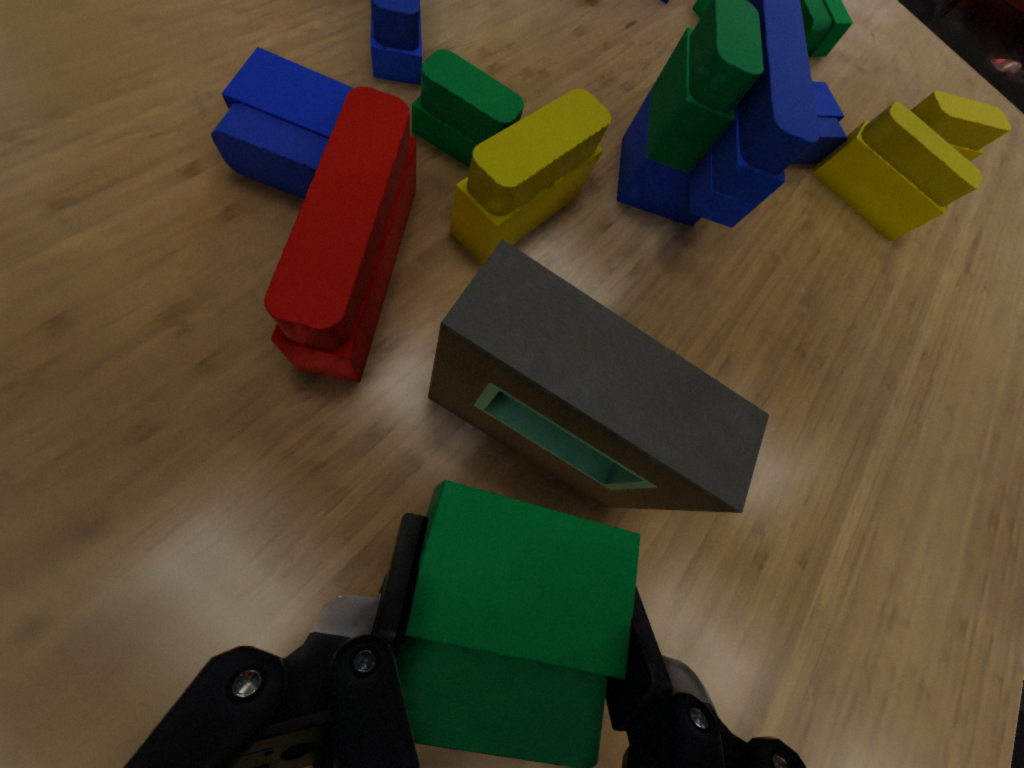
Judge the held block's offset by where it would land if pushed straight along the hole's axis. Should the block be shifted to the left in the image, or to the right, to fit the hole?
It should be shifted to the left.
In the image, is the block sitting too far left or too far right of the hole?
Right
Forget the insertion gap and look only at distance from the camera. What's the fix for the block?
Move it away from the camera.
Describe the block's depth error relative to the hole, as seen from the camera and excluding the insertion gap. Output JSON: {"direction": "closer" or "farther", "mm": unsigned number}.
{"direction": "closer", "mm": 20}
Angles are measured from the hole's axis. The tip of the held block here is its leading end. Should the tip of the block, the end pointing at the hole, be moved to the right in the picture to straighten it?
Yes
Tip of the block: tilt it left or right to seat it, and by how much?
Right by 15°
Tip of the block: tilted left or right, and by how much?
Left by 15°
